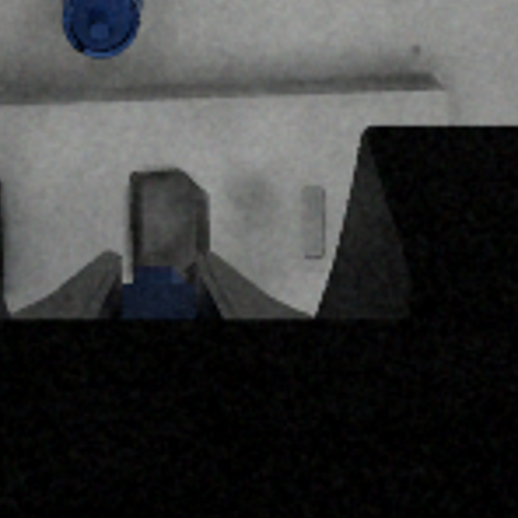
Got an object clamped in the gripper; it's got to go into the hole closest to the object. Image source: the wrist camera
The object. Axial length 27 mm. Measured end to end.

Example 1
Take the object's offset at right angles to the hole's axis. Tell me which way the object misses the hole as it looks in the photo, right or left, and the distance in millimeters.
Left, 2.7 millimeters
